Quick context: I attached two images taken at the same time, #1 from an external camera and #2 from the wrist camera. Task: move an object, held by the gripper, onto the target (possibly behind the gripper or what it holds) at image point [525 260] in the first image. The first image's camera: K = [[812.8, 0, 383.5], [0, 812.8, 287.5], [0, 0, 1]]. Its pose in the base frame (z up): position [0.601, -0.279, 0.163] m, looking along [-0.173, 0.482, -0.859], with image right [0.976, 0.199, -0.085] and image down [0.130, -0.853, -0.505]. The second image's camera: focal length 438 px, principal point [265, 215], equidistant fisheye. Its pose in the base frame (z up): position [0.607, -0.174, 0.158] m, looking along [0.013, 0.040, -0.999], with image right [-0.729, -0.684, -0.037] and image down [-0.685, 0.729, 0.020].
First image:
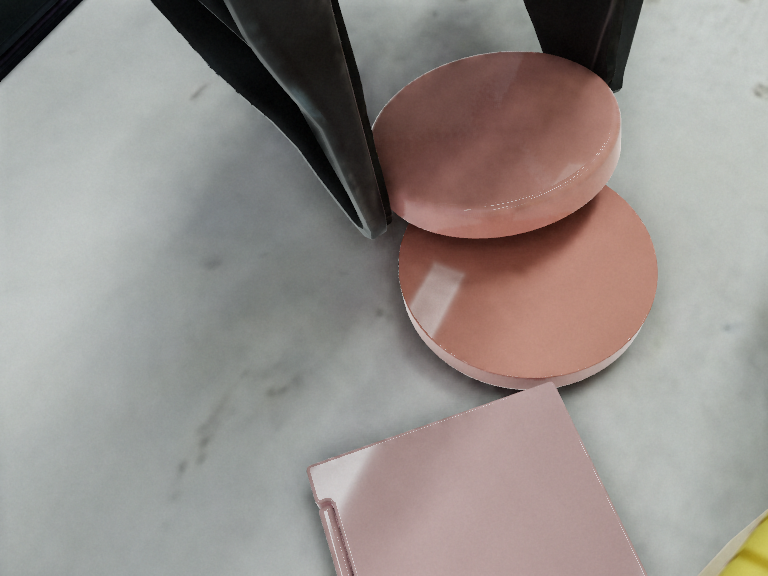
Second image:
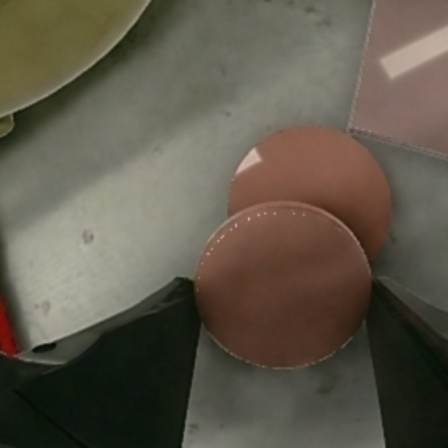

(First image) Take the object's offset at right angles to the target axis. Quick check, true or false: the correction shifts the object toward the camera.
True

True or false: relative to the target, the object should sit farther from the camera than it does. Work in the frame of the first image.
False

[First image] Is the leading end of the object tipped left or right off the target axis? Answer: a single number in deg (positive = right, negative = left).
8.8

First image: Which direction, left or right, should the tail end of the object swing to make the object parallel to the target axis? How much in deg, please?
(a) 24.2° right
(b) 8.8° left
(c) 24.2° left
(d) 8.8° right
d

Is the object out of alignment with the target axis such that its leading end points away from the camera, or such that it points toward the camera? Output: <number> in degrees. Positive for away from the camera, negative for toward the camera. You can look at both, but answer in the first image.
-9.7
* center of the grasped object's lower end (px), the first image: [493, 150]
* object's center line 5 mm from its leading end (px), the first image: [491, 133]
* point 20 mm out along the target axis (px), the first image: [532, 207]
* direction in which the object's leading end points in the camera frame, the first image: [0.21, 0.65, 0.73]
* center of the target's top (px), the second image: [310, 207]
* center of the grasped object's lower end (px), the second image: [282, 285]
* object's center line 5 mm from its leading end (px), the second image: [282, 291]
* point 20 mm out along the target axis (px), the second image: [314, 207]
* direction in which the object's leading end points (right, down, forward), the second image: [0.02, -0.25, 0.97]
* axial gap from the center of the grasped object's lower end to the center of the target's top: 6.4 mm
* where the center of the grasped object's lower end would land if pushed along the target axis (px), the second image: [282, 281]
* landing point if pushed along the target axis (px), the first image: [492, 167]
